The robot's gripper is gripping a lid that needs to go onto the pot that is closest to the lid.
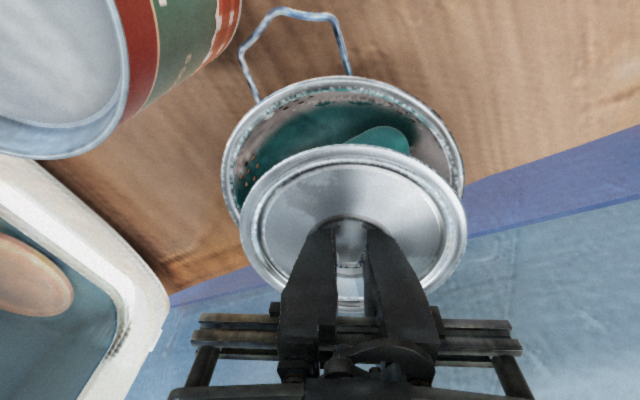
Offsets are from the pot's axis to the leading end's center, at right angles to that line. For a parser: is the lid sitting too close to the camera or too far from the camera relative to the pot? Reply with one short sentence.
It is too far from the camera.
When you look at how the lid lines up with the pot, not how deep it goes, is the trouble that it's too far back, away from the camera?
Yes
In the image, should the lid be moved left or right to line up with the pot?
Left
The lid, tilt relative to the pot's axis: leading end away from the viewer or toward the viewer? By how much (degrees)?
0 deg
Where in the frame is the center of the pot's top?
(338, 200)
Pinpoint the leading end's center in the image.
(349, 242)
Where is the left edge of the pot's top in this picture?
(221, 197)
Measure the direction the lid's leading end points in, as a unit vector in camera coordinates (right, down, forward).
[0.09, -0.59, 0.80]
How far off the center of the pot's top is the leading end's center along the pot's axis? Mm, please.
2.0 mm
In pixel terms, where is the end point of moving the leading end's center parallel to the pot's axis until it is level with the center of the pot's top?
(349, 239)
